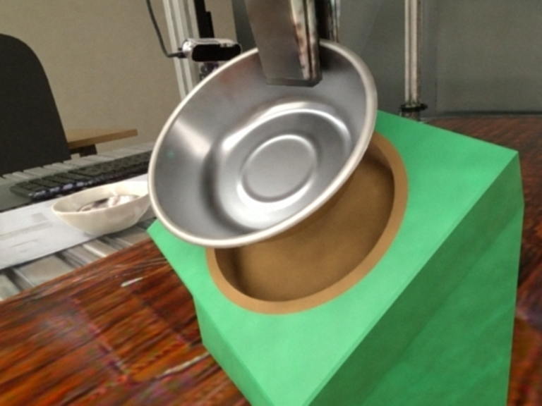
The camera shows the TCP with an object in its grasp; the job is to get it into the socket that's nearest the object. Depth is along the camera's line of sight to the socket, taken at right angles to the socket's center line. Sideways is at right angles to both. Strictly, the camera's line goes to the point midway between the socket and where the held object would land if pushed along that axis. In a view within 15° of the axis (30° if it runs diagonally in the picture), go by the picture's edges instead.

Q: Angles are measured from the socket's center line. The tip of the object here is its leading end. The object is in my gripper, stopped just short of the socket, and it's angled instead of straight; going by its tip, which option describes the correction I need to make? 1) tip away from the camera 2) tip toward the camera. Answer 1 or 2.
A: 2
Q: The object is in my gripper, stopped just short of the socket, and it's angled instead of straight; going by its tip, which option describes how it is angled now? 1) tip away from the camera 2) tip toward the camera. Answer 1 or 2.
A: 1
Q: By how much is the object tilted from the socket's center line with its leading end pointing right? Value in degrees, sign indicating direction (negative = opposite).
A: -1
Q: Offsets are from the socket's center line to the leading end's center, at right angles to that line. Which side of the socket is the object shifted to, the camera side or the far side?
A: The far side, 10.0 mm.
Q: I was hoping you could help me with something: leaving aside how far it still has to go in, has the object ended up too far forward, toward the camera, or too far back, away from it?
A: back
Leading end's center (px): (278, 168)
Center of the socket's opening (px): (294, 206)
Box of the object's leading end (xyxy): [211, 106, 357, 241]
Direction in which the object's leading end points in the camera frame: [0.43, 0.48, 0.77]
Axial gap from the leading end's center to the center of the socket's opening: 9.1 mm
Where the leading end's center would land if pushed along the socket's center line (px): (290, 183)
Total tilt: 7°
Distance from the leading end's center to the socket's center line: 10.8 mm
